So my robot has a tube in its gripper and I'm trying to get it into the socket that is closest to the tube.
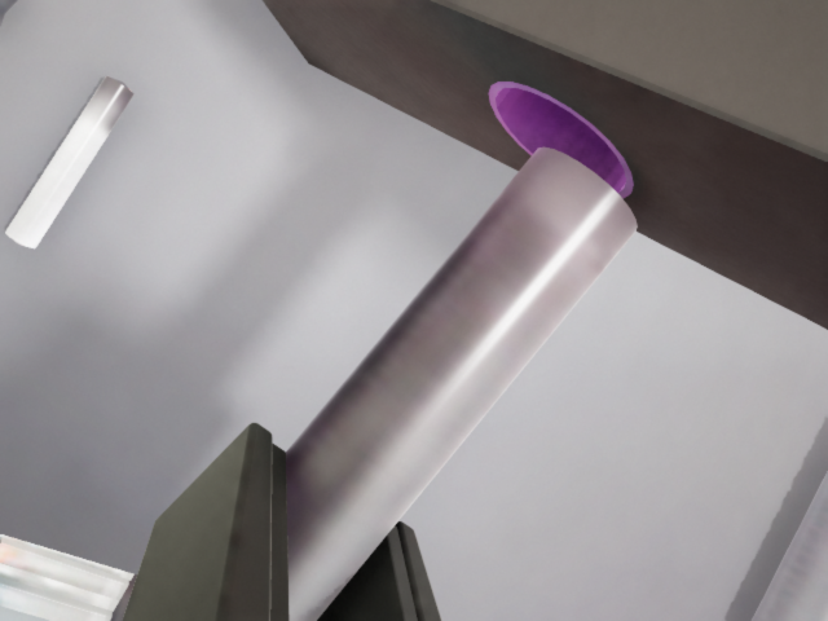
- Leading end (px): (590, 184)
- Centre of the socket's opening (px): (559, 143)
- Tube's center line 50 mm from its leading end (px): (390, 427)
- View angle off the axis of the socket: 69 degrees
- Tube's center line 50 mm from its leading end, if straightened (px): (406, 441)
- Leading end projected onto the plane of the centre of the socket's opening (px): (601, 170)

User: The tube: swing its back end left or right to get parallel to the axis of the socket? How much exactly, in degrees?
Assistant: Right, 4 degrees

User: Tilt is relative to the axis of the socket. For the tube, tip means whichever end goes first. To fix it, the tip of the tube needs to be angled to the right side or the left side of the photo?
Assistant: It needs to be angled to the left side.

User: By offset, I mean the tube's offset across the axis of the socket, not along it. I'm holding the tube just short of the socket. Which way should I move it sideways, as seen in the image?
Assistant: Left.

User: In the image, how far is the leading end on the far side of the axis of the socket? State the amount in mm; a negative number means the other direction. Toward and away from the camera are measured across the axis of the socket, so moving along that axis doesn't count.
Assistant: -0.7

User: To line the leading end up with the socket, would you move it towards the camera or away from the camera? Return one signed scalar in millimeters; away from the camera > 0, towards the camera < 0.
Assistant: 0.7

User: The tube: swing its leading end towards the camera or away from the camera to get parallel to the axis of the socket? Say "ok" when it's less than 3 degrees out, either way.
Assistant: ok

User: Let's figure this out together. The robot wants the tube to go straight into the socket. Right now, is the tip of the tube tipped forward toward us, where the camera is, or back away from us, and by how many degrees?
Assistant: Forward toward us, 2 degrees.
